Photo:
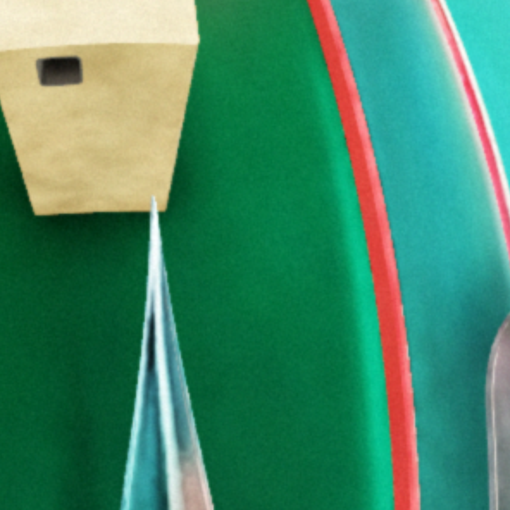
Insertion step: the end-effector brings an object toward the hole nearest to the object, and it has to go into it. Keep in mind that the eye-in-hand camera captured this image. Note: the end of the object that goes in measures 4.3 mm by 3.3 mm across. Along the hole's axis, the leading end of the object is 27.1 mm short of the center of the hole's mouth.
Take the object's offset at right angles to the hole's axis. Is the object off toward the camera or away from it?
toward

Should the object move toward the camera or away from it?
away

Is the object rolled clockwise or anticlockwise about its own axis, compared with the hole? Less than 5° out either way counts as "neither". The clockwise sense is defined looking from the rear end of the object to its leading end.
Anticlockwise

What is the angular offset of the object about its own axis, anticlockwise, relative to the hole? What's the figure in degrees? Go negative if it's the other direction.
9.6

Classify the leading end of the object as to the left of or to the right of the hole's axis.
Right

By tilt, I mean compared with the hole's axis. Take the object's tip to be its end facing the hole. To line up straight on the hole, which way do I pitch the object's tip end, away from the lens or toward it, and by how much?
Away from the lens, 1.8°

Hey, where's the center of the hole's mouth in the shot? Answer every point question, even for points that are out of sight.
(59, 71)

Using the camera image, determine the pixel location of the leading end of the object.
(153, 200)

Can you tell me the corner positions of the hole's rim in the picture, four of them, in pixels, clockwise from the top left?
(37, 59), (78, 56), (81, 83), (42, 85)

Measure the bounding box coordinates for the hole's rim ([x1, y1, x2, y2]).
[37, 56, 81, 85]

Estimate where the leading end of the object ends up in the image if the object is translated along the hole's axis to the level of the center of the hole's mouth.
(145, 54)

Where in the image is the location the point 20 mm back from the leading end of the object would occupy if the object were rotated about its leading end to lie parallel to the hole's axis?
(159, 339)
